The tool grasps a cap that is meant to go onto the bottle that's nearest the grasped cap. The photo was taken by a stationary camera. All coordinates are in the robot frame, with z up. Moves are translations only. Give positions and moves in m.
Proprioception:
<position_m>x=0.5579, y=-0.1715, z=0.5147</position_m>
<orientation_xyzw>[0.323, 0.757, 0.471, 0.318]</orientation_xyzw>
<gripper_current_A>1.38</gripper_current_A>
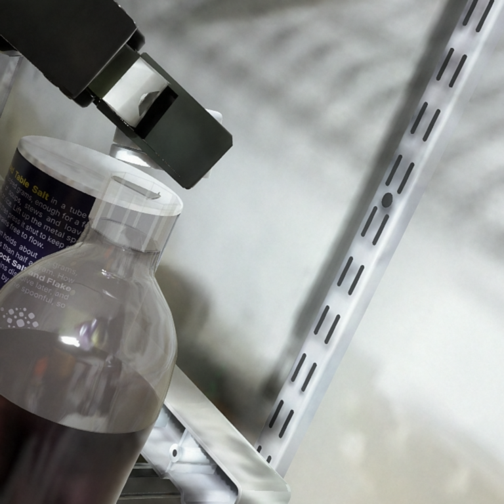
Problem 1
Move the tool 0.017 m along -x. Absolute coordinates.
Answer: x=0.5409, y=-0.1715, z=0.5147
